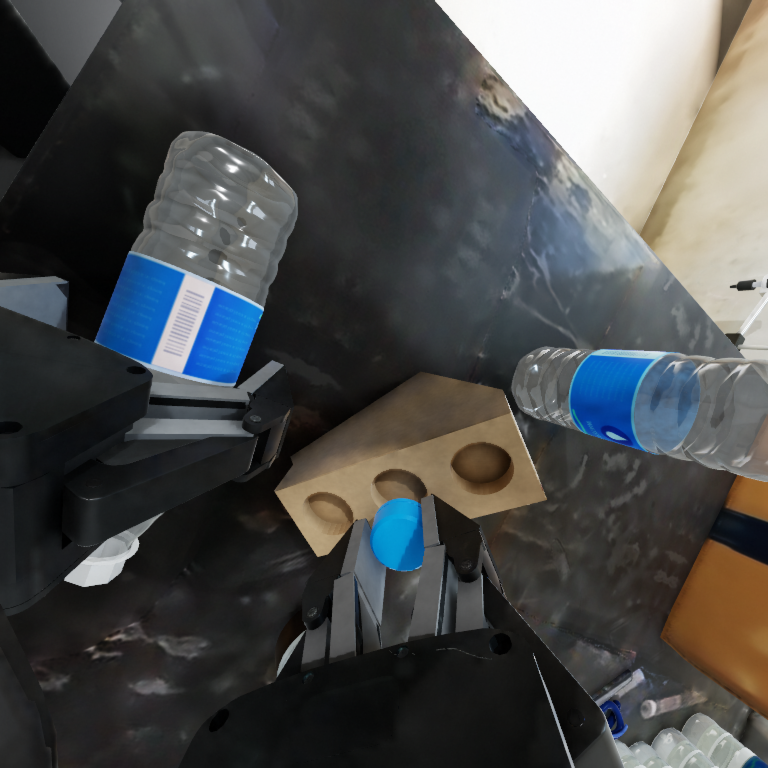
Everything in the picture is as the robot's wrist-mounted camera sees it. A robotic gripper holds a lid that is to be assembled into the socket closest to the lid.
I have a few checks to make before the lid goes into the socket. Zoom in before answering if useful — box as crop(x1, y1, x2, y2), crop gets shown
crop(350, 430, 480, 560)
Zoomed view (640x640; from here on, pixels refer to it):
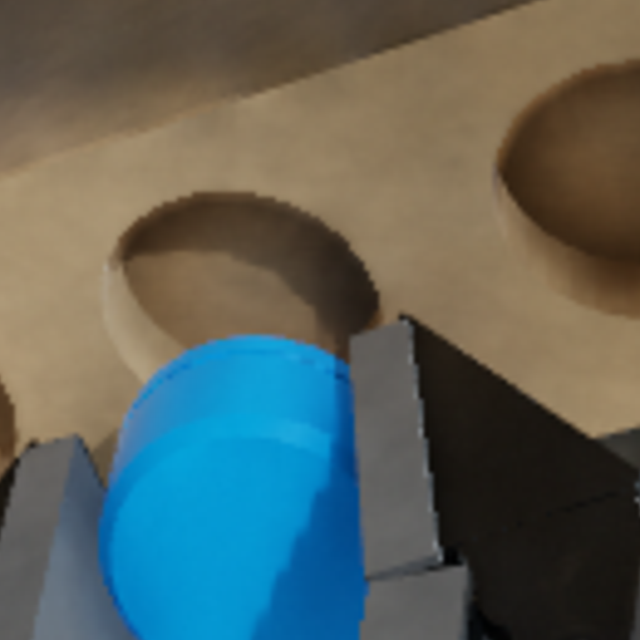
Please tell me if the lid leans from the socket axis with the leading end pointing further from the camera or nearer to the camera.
further
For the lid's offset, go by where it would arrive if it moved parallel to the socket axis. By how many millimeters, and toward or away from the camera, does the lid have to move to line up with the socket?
7.1 mm toward the camera.
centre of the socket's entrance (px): [239, 312]
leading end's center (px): [262, 468]
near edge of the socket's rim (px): [261, 195]
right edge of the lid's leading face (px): [408, 500]
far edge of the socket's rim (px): [219, 422]
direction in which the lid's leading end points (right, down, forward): [0.12, -0.19, 0.97]
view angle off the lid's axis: 33°
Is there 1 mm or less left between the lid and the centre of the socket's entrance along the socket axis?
no
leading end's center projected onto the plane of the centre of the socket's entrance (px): [278, 375]
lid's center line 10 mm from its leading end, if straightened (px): [249, 544]
